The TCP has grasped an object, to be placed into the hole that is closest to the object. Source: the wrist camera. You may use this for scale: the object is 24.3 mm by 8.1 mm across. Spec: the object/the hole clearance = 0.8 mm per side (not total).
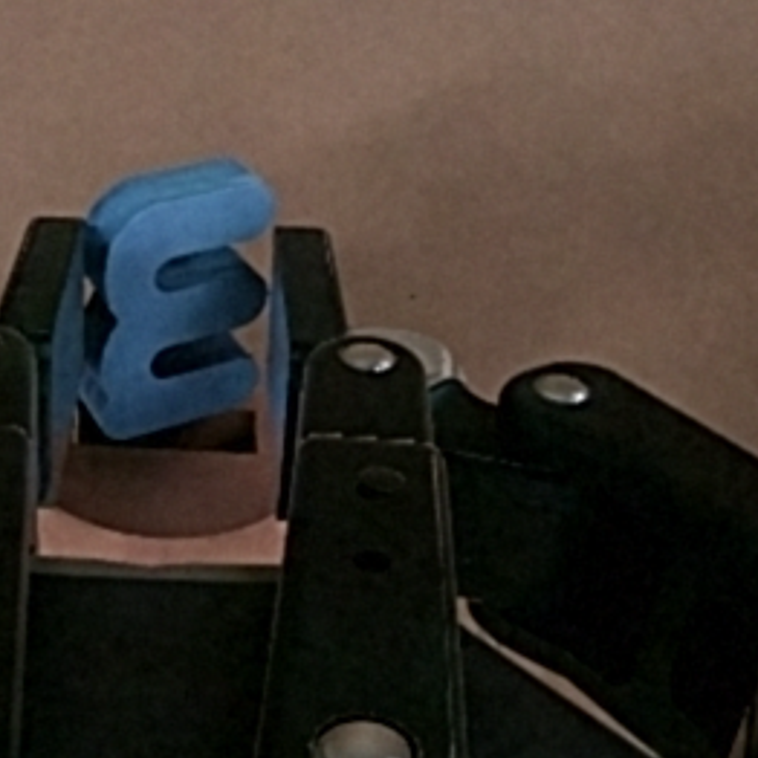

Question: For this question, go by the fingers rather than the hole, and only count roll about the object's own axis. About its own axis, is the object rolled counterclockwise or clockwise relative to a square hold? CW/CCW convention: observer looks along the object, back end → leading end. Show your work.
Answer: Across its leading end, its midline runs from (95, 427) to (235, 391)
Square in the fingers, that would run from (90, 404) to (244, 413)
So it's rolled about 27° counterclockwise
Final answer: counterclockwise
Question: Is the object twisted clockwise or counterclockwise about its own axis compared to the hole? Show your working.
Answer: Across its leading end, its midline runs from (95, 427) to (235, 391)
Matched to the hole, that would run from (90, 404) to (244, 413)
So it's rolled about 28° counterclockwise
Final answer: counterclockwise
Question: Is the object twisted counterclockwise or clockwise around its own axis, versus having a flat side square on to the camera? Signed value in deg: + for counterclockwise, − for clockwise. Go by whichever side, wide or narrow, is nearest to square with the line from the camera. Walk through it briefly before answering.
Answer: Across its leading end, its midline runs from (95, 427) to (235, 391)
Square to the camera, that would run from (90, 404) to (244, 413)
So it's rolled about 28° counterclockwise
Final answer: 28
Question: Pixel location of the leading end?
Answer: (167, 409)
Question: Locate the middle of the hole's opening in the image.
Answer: (165, 426)
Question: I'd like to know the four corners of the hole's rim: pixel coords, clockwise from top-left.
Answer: (78, 399), (256, 410), (257, 454), (71, 443)
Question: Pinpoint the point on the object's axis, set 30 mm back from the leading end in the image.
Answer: (179, 226)
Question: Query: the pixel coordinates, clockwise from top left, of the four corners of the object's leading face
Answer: (84, 410), (222, 375), (248, 407), (107, 445)
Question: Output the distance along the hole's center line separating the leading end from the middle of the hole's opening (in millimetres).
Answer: 3.8 mm
